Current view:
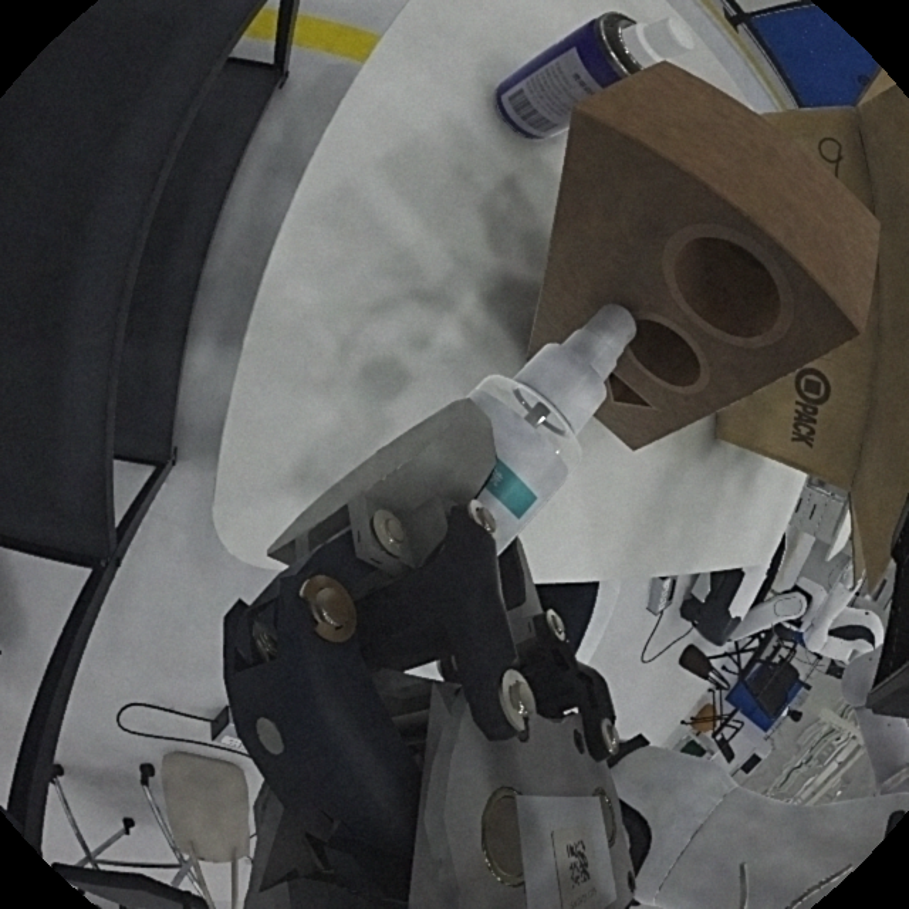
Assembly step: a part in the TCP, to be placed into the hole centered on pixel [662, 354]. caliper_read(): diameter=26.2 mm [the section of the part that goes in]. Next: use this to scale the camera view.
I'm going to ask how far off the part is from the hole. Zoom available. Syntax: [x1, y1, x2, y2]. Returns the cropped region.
[460, 170, 790, 500]
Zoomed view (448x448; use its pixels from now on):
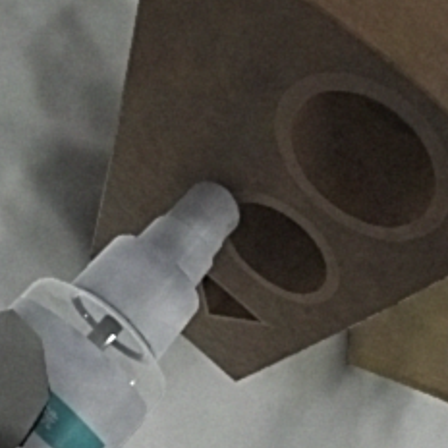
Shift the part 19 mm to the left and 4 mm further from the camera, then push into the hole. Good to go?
Not yet. That move goes the wrong way. Move the part 19 mm to the right and 4 mm further from the camera. Then push it straight in.
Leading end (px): x=218, y=202
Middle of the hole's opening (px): x=275, y=250
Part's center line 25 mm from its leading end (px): x=161, y=267
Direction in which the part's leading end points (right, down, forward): [0.68, -0.74, 0.05]
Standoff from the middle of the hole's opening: 2 mm
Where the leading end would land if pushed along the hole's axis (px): x=222, y=196
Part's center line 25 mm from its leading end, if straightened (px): x=163, y=268
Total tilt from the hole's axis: 1°
